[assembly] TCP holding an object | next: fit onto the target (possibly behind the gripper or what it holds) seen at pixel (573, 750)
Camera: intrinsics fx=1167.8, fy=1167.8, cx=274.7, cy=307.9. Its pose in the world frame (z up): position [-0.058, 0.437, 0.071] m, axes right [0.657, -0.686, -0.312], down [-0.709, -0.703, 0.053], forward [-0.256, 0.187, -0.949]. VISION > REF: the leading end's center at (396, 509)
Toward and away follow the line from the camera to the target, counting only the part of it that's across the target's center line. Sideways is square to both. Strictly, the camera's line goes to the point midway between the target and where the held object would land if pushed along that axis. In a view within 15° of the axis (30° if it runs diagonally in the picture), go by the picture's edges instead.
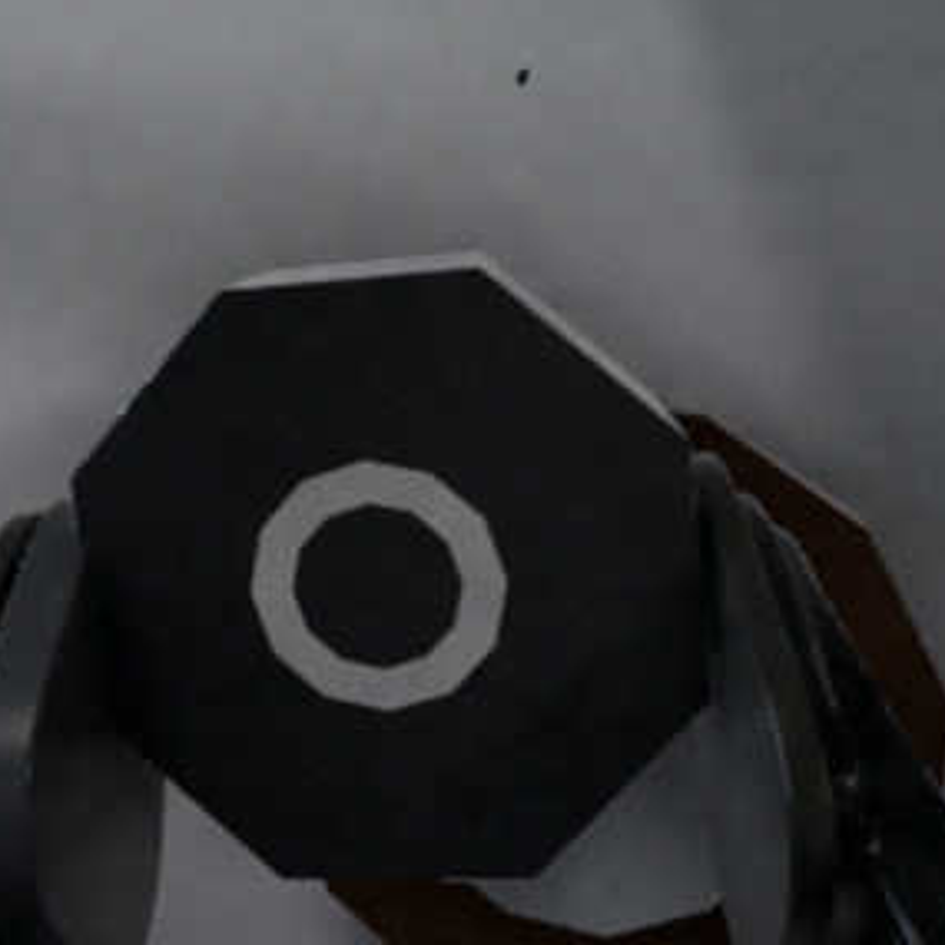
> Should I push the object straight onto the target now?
Not yet. Swing the object's tail end 9° left, pivoting on its leading end. Shift the object 30.3 mm right and 20.1 mm to the far side. Then slide it straight on.
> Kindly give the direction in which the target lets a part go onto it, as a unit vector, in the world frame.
[0.00, 0.00, -1.00]
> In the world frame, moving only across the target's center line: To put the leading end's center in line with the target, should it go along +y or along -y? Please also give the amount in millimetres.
-y, 35.6 mm
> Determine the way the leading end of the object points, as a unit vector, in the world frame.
[-0.07, 0.14, -0.99]
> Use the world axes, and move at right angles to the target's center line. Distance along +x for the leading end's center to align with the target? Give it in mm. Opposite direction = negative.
-7.5
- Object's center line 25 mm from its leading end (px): (379, 576)
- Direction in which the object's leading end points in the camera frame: [0.17, -0.10, 0.98]
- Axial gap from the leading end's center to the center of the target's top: 7.8 mm
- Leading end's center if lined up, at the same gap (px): (568, 777)
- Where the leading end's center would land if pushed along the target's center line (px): (409, 495)
